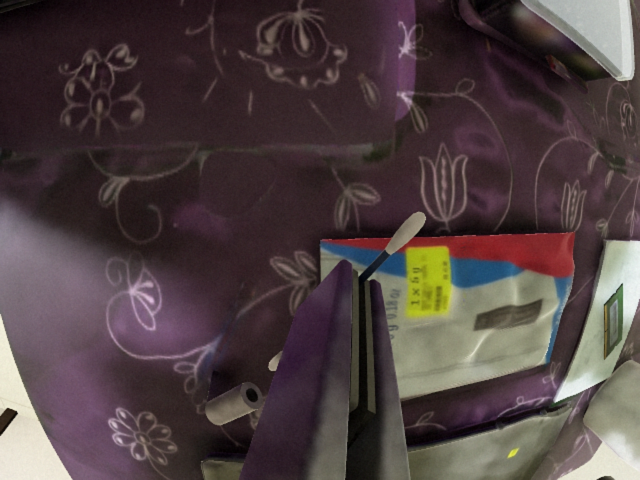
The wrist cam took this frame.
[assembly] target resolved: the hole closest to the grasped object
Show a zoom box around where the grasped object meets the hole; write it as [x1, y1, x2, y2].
[210, 330, 310, 430]
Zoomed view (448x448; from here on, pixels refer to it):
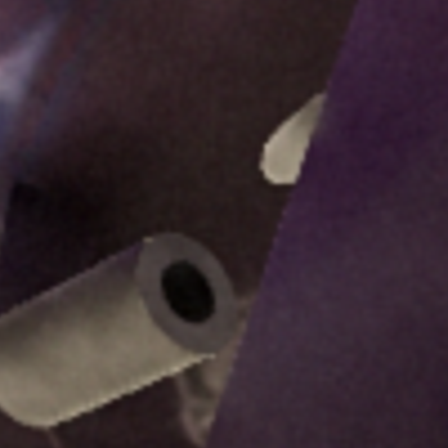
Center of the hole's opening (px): (188, 292)
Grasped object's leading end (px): (271, 173)
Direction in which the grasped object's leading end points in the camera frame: [-0.58, 0.70, 0.41]
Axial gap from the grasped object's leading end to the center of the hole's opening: 14.8 mm
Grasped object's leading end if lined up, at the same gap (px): (301, 234)
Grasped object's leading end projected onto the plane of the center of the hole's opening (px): (161, 234)
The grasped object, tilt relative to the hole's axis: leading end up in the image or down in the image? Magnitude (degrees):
Unclear from this view: probably between 13° up and 16° down. I'd look again from closer, or from another side.
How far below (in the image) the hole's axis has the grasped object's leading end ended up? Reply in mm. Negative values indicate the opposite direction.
-5.9
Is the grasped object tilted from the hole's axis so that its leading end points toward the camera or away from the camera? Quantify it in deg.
Unclear from this view: somewhere between 4° toward and 25° away. A closer look or another angle would help.
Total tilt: 14°
